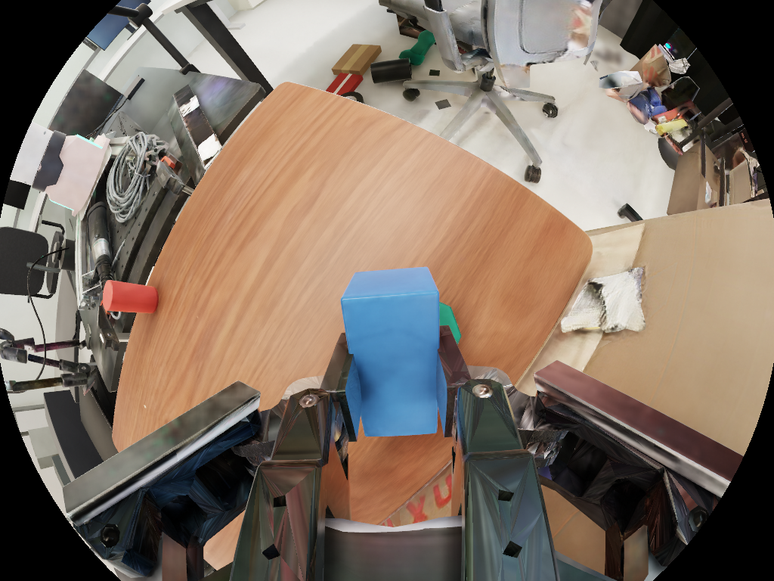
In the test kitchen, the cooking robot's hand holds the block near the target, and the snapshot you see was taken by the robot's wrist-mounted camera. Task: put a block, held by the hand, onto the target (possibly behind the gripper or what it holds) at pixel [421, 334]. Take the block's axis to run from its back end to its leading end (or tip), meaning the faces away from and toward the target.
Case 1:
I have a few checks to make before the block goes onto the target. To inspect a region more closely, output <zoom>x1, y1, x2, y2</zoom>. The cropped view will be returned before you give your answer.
<zoom>270, 230, 490, 450</zoom>
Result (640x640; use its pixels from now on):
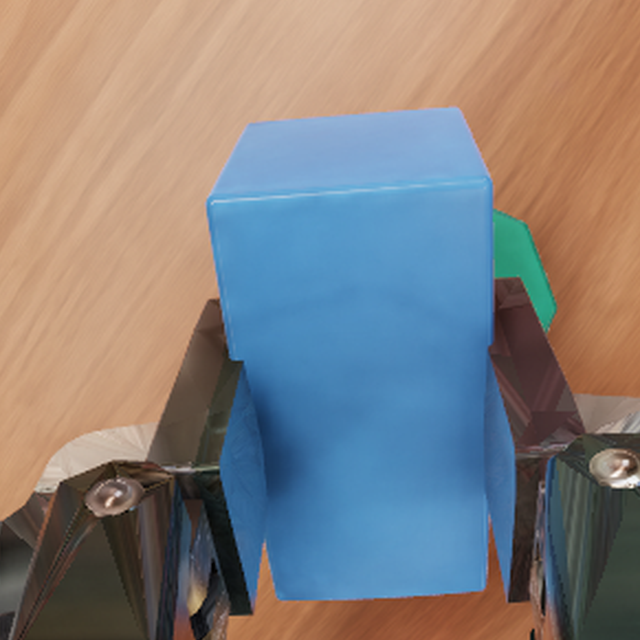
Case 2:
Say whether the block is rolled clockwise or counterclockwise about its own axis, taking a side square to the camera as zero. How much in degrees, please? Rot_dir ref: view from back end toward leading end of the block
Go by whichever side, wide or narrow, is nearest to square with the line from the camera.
Counterclockwise, 3°
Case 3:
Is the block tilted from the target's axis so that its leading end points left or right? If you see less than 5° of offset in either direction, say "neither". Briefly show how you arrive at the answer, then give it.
Leading end at (368, 311)
20 mm back along its center line: (368, 387)
If it were straight, that would be at (346, 323)
The difference has a component of 20.3 px right
At about 8.1 px/mm, that's 20.3 / 8.1 = 2.5 mm
Its back end leans asin(2.5 / 20) = 7° that way, so its leading end points left
=> Left
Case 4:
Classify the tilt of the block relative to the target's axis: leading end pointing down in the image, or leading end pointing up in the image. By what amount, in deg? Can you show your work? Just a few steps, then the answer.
Leading end at (368, 311)
20 mm back along its center line: (368, 387)
If it were straight, that would be at (346, 323)
The difference has a component of 65.9 px down in the image
At about 8.04 px/mm, that's 65.9 / 8.04 = 8.2 mm
Its back end leans asin(8.2 / 20) = 24° that way, so its leading end points up in the image
=> Up, 24°
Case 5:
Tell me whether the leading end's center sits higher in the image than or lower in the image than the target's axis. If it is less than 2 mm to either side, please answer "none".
none
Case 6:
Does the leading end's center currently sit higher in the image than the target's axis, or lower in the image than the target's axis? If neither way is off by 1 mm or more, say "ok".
ok
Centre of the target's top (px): (440, 304)
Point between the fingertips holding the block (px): (368, 351)
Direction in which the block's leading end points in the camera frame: [0.03, -0.32, 0.95]
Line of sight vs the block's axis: 29°
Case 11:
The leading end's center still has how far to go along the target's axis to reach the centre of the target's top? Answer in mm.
Unclear when looking along the axis: about 7 to 22 mm. A side view would settle it.
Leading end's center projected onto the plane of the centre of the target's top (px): (382, 302)
